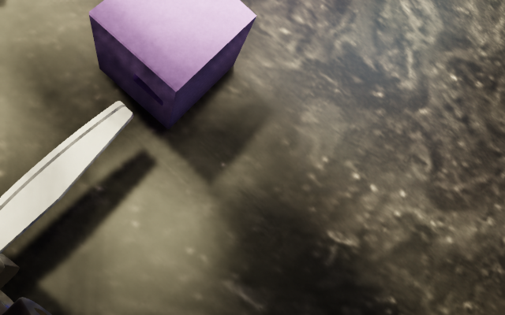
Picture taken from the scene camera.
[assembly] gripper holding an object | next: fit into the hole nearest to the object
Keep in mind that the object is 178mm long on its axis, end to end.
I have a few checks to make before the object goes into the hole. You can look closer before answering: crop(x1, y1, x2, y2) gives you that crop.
crop(30, 20, 190, 180)
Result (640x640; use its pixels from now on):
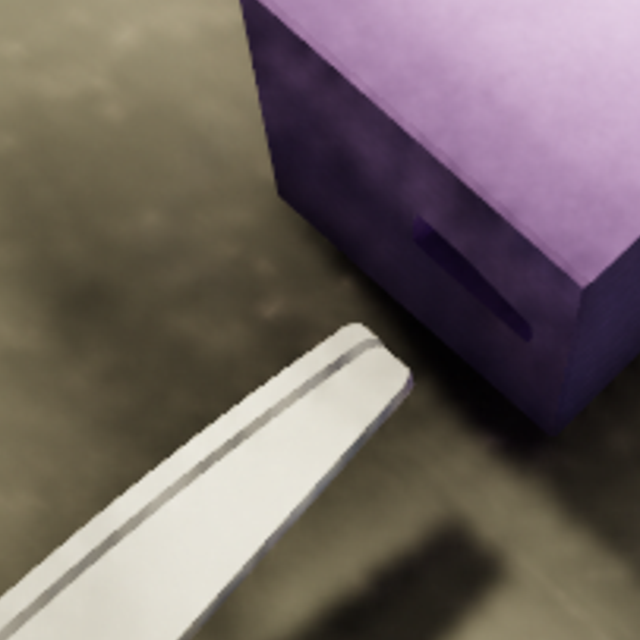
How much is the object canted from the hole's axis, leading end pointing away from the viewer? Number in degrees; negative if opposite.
-3.9
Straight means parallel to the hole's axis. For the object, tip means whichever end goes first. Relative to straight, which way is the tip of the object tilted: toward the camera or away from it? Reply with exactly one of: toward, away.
toward
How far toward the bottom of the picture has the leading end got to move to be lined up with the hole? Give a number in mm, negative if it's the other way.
0.5
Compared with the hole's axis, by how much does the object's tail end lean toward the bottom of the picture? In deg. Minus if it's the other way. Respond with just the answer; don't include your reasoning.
0.3
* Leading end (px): (386, 350)
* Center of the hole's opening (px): (472, 279)
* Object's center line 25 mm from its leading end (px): (151, 566)
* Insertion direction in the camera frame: [0.61, -0.70, 0.36]
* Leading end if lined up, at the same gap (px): (391, 353)
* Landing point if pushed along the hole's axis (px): (467, 276)
